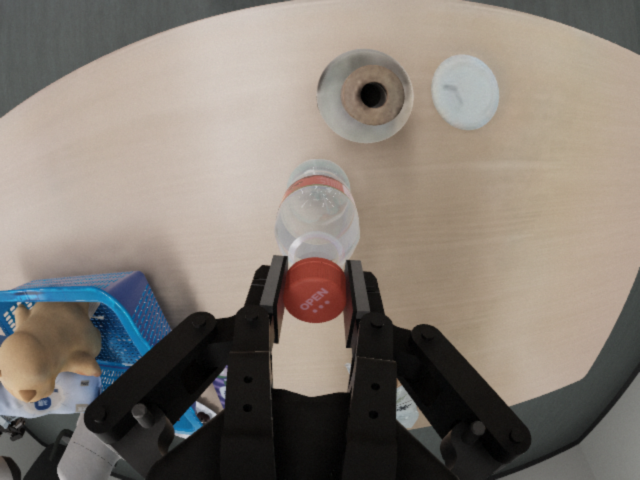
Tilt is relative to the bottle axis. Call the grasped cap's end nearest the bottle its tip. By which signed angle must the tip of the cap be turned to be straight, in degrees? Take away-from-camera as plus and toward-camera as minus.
+6°
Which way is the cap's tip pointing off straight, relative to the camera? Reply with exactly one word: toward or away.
toward
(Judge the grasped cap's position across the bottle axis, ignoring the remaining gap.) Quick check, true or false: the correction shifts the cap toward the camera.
False
